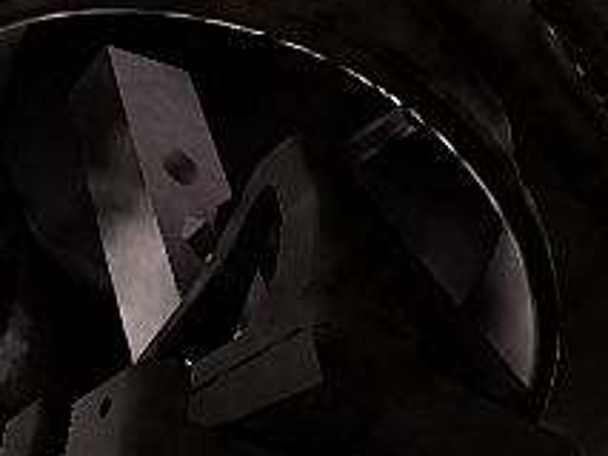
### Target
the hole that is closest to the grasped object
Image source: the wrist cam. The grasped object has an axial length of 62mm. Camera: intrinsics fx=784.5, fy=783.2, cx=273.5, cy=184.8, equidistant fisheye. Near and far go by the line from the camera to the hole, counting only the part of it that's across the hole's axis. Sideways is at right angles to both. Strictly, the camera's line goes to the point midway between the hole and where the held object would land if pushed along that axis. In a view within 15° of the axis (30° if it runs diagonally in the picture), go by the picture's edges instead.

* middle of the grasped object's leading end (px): (230, 225)
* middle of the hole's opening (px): (203, 239)
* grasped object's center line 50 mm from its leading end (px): (370, 140)
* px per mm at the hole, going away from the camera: 2.4
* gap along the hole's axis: 4.7 mm
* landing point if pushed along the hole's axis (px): (219, 235)
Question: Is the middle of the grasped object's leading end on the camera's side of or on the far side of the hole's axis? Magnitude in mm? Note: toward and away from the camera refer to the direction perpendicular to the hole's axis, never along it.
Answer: far side, 6.3 mm
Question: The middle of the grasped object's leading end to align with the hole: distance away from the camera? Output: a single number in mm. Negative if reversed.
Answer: -6.3
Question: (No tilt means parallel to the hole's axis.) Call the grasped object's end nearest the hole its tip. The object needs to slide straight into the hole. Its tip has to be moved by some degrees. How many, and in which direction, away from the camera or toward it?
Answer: 12.2 degrees, toward the camera.
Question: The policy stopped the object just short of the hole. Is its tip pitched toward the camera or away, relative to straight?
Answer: Its tip is pitched away from the camera.
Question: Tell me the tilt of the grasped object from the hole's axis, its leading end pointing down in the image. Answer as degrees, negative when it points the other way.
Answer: -6.6
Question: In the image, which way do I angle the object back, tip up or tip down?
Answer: Tip down
